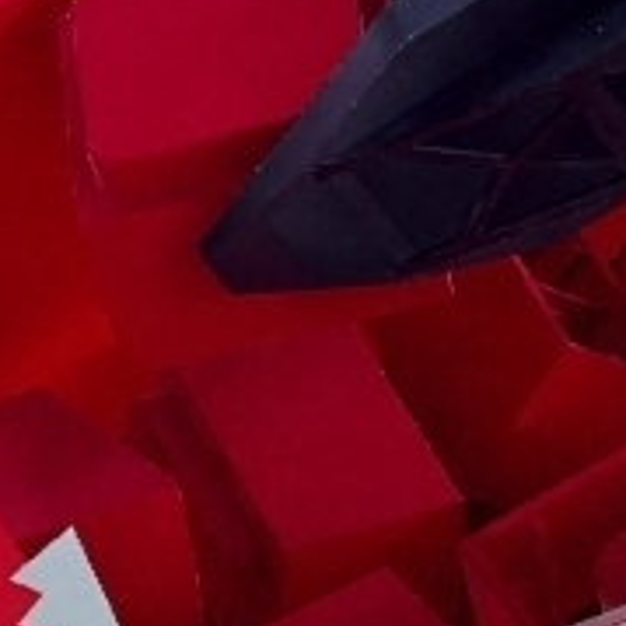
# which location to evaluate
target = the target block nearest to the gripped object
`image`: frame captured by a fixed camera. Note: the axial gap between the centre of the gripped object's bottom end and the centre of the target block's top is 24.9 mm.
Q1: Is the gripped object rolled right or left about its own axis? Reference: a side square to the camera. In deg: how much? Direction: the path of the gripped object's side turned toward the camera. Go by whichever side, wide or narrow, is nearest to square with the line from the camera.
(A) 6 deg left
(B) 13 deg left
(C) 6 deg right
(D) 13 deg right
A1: A
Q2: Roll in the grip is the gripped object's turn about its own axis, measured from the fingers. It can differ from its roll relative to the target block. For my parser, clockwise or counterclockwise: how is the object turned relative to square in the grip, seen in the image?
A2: clockwise
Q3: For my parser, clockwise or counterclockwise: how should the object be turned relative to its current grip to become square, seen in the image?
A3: counterclockwise
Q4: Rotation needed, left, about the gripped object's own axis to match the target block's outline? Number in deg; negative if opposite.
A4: -17
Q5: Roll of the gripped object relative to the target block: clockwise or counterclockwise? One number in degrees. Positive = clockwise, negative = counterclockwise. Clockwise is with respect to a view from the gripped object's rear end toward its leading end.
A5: 17
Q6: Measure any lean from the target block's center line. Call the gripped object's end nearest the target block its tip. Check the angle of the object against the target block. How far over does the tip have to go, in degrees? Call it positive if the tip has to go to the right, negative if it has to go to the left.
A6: -14°
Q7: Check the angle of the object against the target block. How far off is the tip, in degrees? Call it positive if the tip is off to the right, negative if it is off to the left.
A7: +14°
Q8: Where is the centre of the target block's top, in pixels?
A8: (309,421)
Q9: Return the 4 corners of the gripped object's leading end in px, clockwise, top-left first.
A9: (102,165), (419,87), (454,298), (128,377)
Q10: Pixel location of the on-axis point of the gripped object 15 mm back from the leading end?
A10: (237,111)
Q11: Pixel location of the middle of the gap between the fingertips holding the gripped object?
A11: (187,178)
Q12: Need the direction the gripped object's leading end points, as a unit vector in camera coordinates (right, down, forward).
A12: [0.24, 0.74, 0.63]
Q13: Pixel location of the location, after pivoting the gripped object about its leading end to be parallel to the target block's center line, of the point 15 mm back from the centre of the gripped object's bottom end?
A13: (278,110)
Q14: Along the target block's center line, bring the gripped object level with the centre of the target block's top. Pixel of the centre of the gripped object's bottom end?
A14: (271,424)
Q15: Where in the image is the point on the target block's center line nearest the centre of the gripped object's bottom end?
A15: (314,228)
